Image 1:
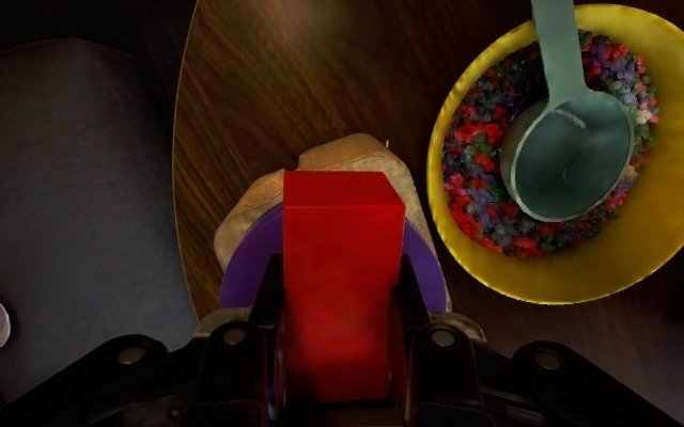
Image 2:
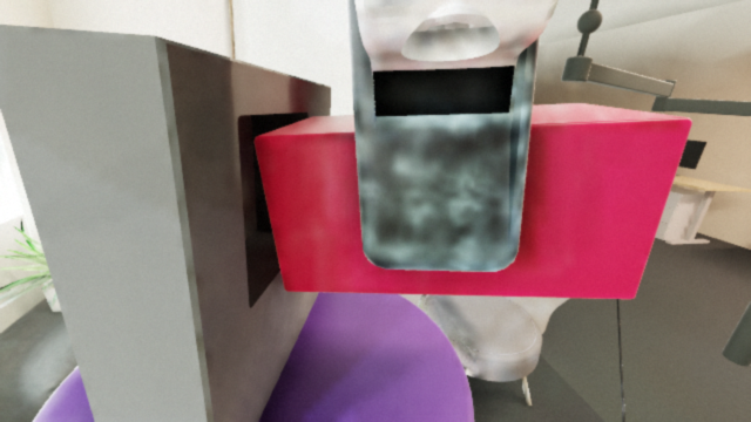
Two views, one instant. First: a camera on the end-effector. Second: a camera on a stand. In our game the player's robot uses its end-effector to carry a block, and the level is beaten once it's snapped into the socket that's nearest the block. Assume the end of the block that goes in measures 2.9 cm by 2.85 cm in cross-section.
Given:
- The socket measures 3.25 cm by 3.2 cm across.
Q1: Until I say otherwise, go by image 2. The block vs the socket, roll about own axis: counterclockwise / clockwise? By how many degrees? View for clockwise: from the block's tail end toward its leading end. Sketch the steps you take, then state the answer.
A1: Across its leading end, its midline runs from (287, 124) to (308, 253)
Matched to the socket, that would run from (289, 123) to (306, 255)
So it's rolled about 4° counterclockwise
So: counterclockwise, 4°
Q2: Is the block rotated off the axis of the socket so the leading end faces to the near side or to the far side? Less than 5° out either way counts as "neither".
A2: neither
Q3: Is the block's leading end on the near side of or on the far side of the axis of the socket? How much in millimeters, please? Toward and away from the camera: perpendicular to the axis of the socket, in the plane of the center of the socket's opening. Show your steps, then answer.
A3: Image 2: leading end at (298, 194), socket at (283, 195)
Image 1: leading end at (332, 367), socket at (339, 374)
Let g be the gap along the axis, d the offset away from image 2's camera, and s the offset downward in image 2
s ≈ -0.5 mm
In image 2 it looks 3.0 mm out along the axis: 0.94 g + 0.35 d = 3.0
In image 1 it looks -2.0 mm across the axis (right is positive): -0.96 d + 0.27 s = -2.0
Solving: g = 2.5 mm, d = 1.9 mm
So: far side, 1.9 mm
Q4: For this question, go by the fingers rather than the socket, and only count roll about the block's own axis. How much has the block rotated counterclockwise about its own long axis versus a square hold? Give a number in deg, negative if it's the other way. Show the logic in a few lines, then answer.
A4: Across its leading end, its midline runs from (287, 124) to (308, 253)
Square in the fingers, that would run from (290, 123) to (305, 256)
So it's rolled about 6° counterclockwise
So: 6
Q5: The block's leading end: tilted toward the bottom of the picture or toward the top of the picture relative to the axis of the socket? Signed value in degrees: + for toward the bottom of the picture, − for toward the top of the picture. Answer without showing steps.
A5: 7
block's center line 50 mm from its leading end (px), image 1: (338, 218)
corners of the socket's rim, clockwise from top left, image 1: (290, 347), (384, 346), (399, 408), (282, 410)
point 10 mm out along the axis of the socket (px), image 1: (339, 346)
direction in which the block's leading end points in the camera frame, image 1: [-0.04, 0.93, 0.37]
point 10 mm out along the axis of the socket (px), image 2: (331, 200)
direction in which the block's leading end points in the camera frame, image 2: [-0.99, 0.01, 0.13]
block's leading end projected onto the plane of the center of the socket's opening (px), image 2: (287, 193)
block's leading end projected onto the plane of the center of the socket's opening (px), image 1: (332, 374)
